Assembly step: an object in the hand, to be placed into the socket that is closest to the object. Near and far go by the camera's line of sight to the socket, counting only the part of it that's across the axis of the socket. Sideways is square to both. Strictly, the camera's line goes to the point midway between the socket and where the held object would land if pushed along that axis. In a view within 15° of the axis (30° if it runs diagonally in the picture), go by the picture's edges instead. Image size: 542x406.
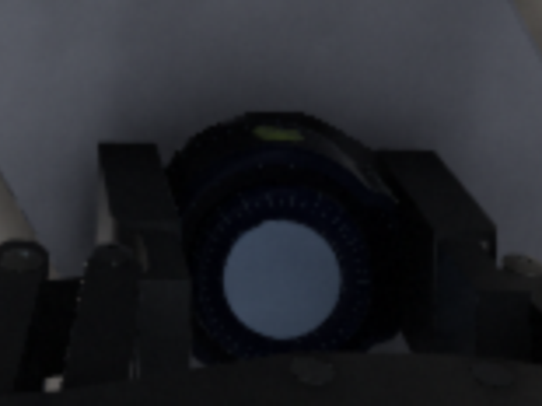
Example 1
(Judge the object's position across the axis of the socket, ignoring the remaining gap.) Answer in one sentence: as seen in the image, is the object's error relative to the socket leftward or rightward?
Its error is leftward.
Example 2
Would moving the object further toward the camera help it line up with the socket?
No
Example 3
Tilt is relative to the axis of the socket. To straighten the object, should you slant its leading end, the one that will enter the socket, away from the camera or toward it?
toward
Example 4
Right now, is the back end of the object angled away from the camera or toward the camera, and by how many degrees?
Toward the camera, 7 degrees
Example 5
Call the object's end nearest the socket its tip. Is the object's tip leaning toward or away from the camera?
It's leaning away from the camera.
